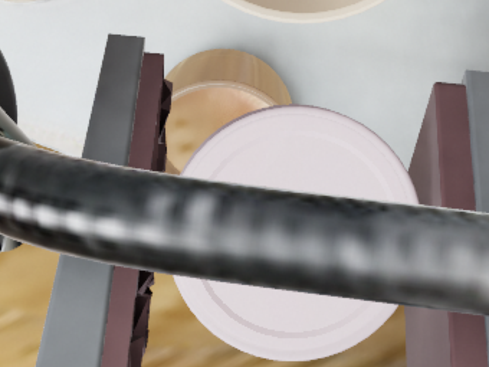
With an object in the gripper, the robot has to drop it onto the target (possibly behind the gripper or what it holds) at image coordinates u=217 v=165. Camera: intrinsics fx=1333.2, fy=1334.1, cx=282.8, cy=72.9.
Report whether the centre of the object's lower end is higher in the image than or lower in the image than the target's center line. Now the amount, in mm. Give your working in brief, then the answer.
Leading end at [291, 227], target at [217, 165]
Gap along the axis ≈ 37.5 mm
Pushed straight on, it lands at [278, 143]
Its miss has a component of 21.6 px up in the image
Scale that way ≈ 7.97 px/mm
Offset = 21.6 / 7.97 = 2.7 mm
So: 2.7 mm higher

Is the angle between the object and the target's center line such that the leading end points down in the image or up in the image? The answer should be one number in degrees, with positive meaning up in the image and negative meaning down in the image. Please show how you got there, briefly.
Leading end at [291, 227]
10 mm back along its center line: [298, 240]
If it were straight, that would be at [295, 258]
The difference has a component of 18.1 px up in the image
At about 11.05 px/mm, that's 18.1 / 11.05 = 1.6 mm
Its rear end leans asin(1.6 / 10) = 9° that way, so its leading end points down in the image
So: -9
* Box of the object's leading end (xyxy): [167, 104, 413, 350]
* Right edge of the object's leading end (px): [415, 226]
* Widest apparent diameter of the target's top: 175 px
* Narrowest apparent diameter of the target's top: 168 px
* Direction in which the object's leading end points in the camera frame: [-0.05, 0.00, 1.00]
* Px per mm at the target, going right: 8.2
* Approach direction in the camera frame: [-0.03, -0.16, 0.99]
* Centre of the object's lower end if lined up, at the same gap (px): [211, 255]
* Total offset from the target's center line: 8.0 mm
